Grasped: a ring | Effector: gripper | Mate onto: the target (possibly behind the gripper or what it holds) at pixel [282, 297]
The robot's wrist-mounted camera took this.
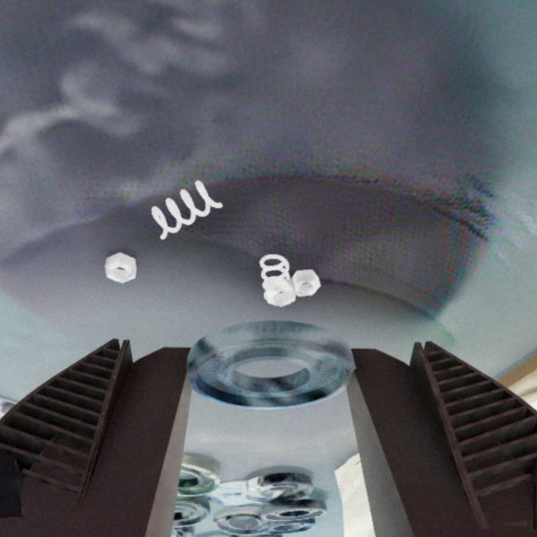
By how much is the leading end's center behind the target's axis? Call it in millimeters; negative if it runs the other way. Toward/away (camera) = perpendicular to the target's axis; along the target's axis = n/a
1
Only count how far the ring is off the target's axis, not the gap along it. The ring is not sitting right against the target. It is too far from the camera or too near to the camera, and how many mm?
Too far from the camera, by 1 mm.
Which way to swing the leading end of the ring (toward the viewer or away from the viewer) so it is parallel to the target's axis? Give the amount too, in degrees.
8 deg away
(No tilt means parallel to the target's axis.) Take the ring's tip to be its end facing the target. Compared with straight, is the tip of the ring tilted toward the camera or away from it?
The tip is tilted 8° toward the camera.
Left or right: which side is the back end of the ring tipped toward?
Left
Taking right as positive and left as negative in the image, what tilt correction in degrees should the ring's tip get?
-4°
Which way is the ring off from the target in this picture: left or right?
left
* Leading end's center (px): [269, 361]
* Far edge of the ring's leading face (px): [275, 392]
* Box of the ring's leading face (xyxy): [187, 320, 352, 392]
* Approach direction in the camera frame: [-0.05, -0.74, 0.67]
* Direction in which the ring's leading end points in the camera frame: [0.00, -0.84, 0.55]
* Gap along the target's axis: 23 mm
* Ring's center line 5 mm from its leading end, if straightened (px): [270, 376]
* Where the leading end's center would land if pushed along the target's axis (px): [262, 302]
